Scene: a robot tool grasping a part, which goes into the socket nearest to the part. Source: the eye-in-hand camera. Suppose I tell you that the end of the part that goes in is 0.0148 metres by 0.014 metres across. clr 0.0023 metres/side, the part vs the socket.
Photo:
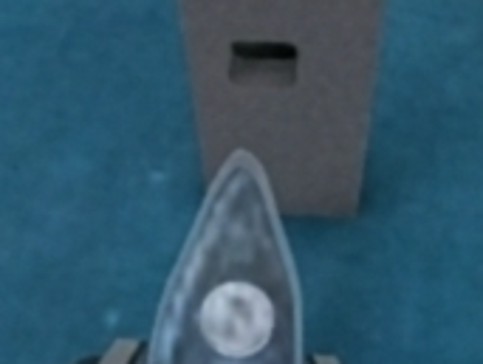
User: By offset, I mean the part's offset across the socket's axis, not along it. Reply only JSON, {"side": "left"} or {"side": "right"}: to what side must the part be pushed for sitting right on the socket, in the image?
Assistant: {"side": "right"}

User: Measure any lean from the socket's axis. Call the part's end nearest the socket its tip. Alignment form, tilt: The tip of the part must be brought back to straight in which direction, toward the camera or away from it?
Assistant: The tip must be brought back 5° away from the camera.

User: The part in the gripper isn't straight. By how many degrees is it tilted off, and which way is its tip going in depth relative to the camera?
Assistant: 5°, tip toward the camera
